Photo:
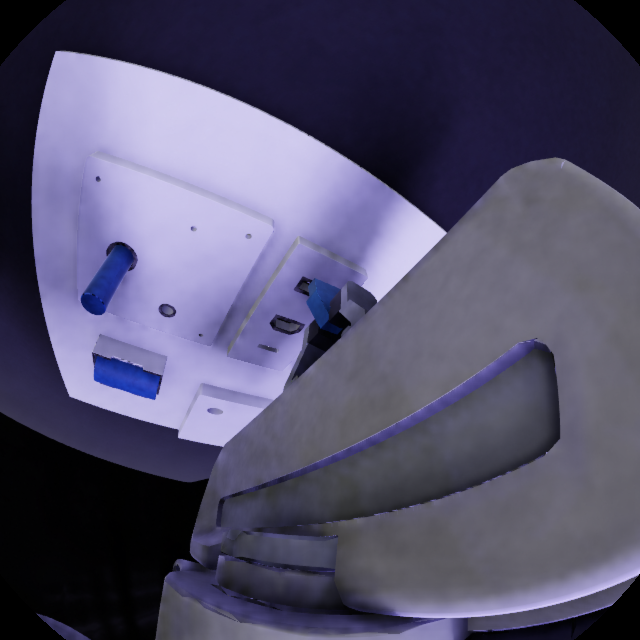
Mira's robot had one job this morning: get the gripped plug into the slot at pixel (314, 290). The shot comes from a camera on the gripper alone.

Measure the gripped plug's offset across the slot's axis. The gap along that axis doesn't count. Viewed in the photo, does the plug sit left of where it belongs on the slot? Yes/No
No
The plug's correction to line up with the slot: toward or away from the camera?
Away
